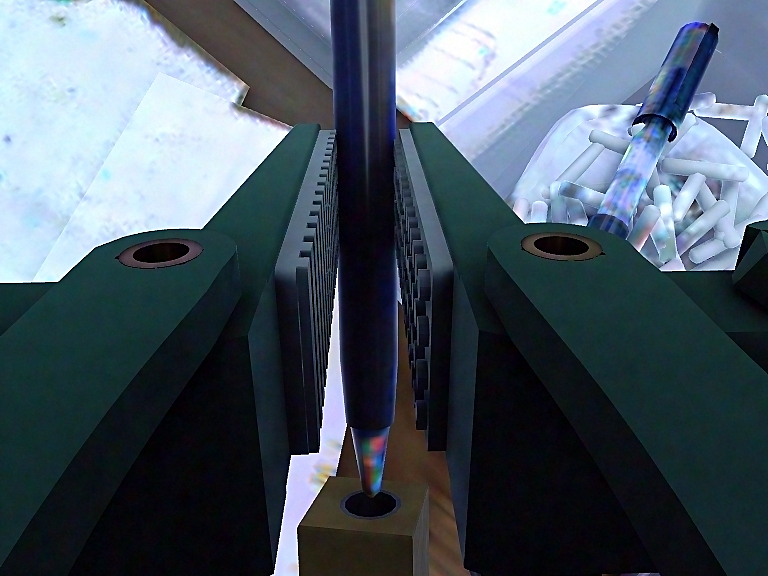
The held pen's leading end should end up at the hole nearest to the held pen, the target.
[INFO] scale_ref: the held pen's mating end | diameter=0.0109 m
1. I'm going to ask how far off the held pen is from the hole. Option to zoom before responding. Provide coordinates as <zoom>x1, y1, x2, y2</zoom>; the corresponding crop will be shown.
<zoom>250, 320, 500, 570</zoom>
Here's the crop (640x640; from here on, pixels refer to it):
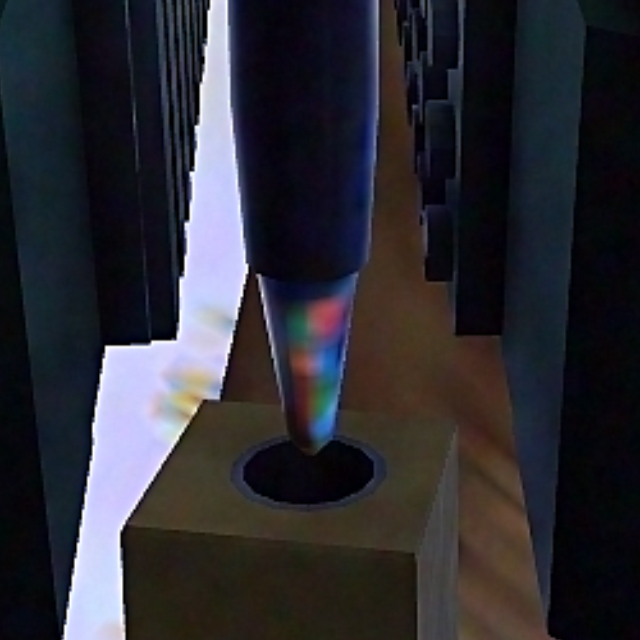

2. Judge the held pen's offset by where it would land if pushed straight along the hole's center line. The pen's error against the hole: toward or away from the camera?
Toward

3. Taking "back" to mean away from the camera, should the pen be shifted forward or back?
back

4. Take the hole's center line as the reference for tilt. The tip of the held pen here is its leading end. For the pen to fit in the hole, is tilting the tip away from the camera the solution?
No

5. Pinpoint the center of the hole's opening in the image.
(308, 470)

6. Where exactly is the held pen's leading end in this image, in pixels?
(310, 452)

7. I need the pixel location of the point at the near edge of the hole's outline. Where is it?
(309, 504)

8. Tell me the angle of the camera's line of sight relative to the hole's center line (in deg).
62°

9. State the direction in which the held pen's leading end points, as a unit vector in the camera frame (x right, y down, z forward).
[0.01, 0.97, 0.24]

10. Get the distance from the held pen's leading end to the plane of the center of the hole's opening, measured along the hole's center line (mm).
2.5 mm

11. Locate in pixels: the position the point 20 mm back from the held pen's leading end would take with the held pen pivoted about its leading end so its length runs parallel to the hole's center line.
(305, 230)

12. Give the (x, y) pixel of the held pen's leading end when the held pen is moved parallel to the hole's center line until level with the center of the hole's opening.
(311, 480)

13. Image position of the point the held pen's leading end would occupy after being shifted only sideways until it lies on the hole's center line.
(307, 443)
